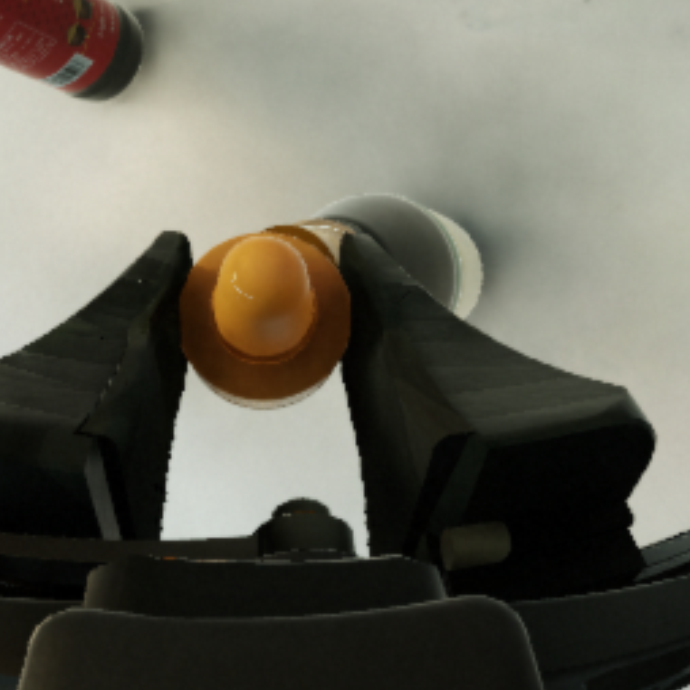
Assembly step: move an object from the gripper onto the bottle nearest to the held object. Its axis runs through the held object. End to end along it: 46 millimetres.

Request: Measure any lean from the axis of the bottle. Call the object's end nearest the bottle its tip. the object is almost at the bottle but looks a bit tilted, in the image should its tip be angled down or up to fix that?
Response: its tip should be angled up.
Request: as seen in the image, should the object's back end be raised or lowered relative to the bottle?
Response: it should be lowered.
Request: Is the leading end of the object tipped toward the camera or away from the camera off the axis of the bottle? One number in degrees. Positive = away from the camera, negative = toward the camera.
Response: 27
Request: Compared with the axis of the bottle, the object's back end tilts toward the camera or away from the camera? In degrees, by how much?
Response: toward, 27°
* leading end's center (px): (264, 333)
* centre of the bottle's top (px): (283, 282)
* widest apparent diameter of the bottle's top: 115 px
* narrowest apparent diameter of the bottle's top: 107 px
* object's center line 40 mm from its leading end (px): (263, 280)
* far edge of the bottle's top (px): (231, 288)
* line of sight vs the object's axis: 10°
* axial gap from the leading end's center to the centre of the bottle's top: 11.6 mm
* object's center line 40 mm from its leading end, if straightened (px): (139, 351)
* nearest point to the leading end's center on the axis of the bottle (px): (259, 282)
